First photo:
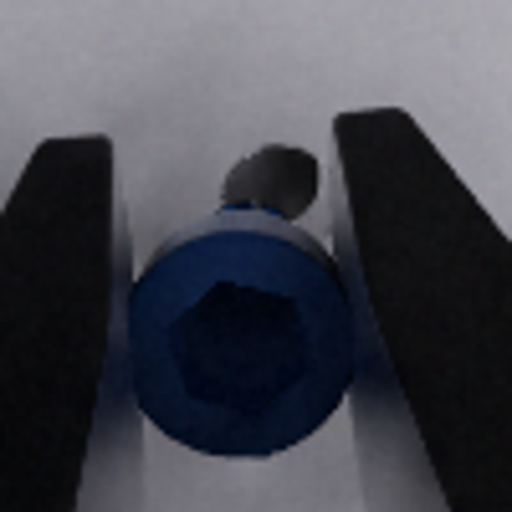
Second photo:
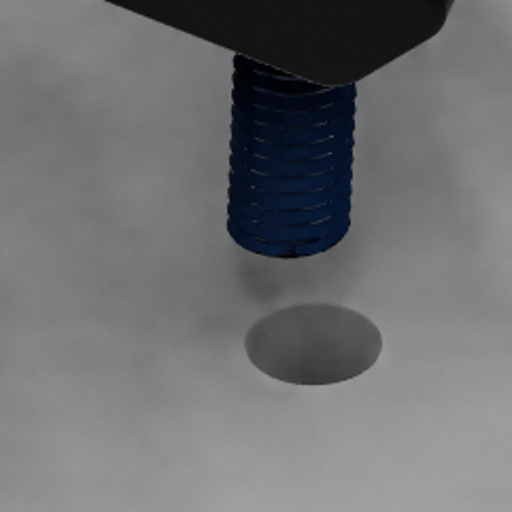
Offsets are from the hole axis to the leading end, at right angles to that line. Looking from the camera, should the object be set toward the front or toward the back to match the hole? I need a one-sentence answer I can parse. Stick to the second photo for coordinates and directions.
It should be set toward the front.

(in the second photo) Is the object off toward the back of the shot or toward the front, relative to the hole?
Toward the back

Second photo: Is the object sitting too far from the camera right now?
Yes

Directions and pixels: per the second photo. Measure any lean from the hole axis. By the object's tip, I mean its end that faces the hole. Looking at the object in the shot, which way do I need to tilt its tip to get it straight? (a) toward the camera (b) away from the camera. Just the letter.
b

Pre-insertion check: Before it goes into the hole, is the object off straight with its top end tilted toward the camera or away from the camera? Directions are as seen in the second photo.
Its top end is tilted 3° away from the camera.

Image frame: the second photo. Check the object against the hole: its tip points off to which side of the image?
Left

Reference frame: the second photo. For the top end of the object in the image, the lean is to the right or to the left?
right

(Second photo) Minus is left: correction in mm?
2 mm

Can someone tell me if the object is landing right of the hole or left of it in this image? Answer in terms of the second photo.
It's landing left of it.
